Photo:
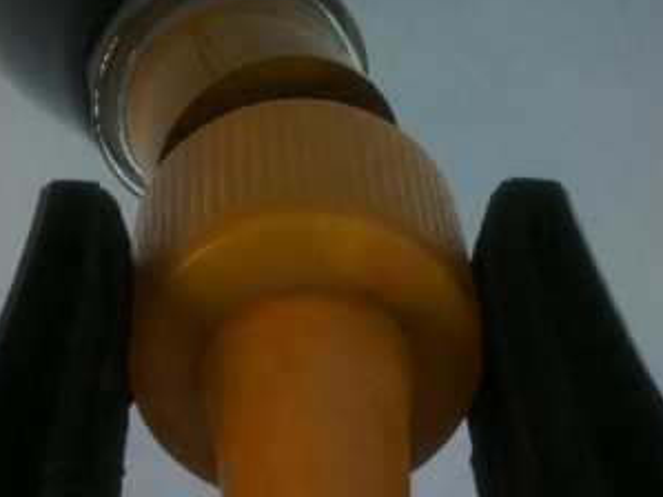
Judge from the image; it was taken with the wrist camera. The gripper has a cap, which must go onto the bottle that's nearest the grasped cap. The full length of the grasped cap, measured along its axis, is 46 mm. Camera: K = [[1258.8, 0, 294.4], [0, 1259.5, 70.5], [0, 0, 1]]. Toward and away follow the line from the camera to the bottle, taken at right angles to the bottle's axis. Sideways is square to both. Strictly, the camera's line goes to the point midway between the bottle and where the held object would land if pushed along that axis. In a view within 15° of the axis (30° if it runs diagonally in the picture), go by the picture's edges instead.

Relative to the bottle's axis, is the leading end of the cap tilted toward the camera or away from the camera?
away

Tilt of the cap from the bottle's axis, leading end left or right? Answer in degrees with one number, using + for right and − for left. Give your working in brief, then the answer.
Leading end at (297, 244)
30 mm back along its center line: (313, 453)
If it were straight, that would be at (412, 447)
The difference has a component of 88.3 px left
At about 13.41 px/mm, that's 88.3 / 13.41 = 6.6 mm
Its rear end leans asin(6.6 / 30) = 13° that way, so its leading end points right
So: +13

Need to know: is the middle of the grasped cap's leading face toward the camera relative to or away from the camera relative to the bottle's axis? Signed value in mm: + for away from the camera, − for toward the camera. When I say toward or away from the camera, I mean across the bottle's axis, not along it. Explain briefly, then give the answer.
Leading end at (297, 244), bottle at (281, 174)
Gap along the axis ≈ 4.9 mm
Pushed straight on, it lands at (282, 219)
Its miss has a component of 39.3 px away from the camera
Scale that way ≈ 8.47 px/mm
Offset = 39.3 / 8.47 = 4.6 mm
So: +4.6
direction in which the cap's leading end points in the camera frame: [-0.04, -0.39, 0.92]
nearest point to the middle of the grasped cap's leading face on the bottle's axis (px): (296, 198)
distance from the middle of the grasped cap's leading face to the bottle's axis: 5.1 mm
